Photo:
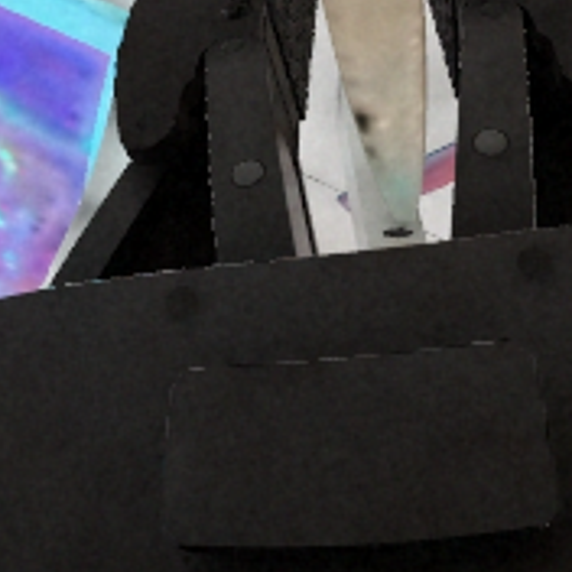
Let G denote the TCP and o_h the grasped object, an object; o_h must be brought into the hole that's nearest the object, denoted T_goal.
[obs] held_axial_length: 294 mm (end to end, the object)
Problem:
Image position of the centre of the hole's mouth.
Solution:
(398, 233)
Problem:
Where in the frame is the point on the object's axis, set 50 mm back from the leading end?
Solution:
(393, 137)
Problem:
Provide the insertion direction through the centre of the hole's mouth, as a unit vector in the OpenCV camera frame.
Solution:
[-0.07, 0.65, 0.76]
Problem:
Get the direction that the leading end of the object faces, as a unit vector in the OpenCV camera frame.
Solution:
[0.11, 0.64, 0.76]
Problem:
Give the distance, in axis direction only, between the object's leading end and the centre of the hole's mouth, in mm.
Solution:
2.4 mm
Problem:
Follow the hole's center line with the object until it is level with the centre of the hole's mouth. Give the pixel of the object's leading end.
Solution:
(405, 229)
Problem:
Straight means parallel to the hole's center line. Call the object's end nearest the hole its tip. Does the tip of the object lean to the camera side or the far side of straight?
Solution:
It leans to the far side, by 2°.
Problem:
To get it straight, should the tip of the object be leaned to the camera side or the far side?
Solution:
Lean it 2° to the camera side.
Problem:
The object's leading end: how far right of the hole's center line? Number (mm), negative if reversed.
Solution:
2.8
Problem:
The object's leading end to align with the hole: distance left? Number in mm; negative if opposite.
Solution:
2.8
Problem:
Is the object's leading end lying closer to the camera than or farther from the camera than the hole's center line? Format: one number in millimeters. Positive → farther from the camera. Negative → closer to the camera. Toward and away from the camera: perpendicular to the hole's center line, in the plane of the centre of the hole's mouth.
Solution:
2.4
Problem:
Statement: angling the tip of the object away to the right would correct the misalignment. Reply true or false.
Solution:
false
